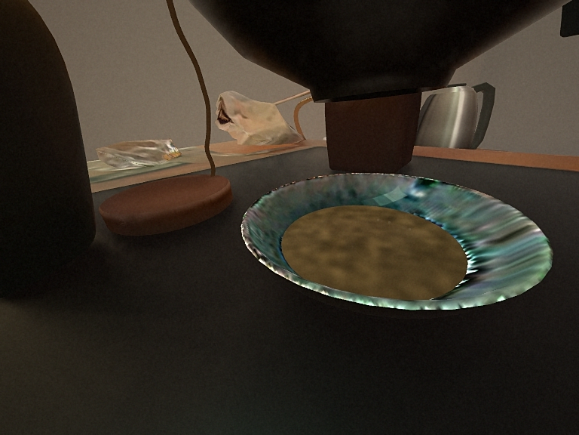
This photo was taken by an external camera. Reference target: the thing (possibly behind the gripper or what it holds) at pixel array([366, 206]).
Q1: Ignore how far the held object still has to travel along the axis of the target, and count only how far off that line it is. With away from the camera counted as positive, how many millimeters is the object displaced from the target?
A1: -9 mm
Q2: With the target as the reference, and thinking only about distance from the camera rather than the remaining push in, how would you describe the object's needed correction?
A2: Further from the camera
